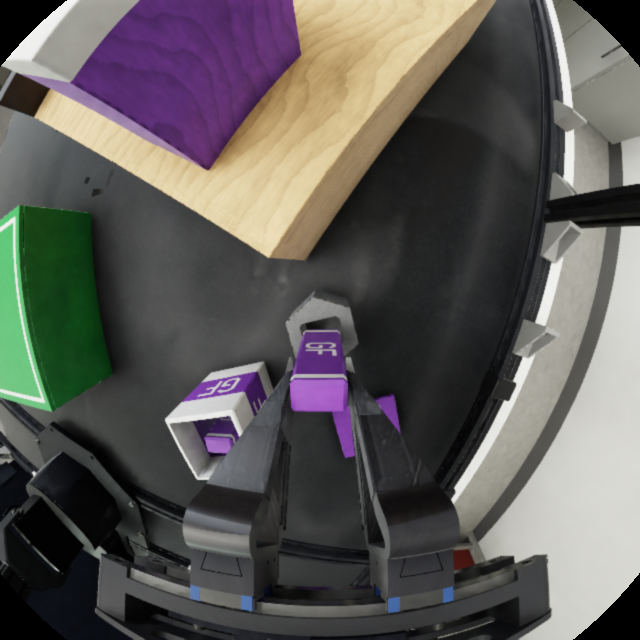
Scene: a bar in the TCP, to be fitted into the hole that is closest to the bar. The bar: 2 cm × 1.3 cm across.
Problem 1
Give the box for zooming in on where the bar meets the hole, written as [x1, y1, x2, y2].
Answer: [270, 320, 410, 460]
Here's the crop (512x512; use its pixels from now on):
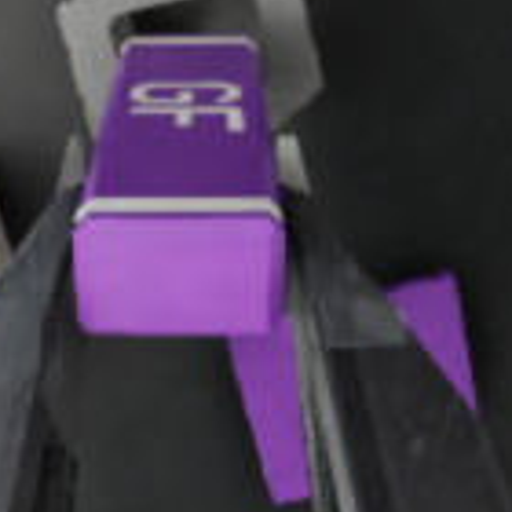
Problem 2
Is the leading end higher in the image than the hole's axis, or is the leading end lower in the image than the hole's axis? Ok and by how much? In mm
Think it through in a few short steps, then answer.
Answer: Leading end at [189, 73], hole at [190, 50]
Gap along the axis ≈ 12.5 mm
Pushed straight in, it lands at [191, 52]
Its miss has a component of 1.5 px down in the image
Scale that way ≈ 5.89 px/mm
Offset = 1.5 / 5.89 = 0.3 mm
=> lower, 0.3 mm
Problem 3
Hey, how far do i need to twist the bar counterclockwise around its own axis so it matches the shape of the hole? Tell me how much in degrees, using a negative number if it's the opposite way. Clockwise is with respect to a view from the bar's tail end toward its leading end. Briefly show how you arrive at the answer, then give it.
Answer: Across its leading end, its midline runs from [124, 73] to [255, 72]
Matched to the hole, that would run from [126, 87] to [253, 58]
So it's rolled about 13° clockwise
=> 13
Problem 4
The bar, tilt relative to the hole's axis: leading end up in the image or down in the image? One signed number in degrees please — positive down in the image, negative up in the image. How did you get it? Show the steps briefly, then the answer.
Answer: Leading end at [189, 73]
50 mm back along its center line: [182, 220]
If it were straight, that would be at [178, 200]
The difference has a component of 19.9 px down in the image
At about 8.56 px/mm, that's 19.9 / 8.56 = 2.3 mm
Its tail end leans asin(2.3 / 50) = 3° that way, so its leading end points up in the image
=> -3
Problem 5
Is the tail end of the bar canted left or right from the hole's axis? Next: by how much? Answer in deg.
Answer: 0°
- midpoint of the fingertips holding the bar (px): [183, 229]
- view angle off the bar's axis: 18°
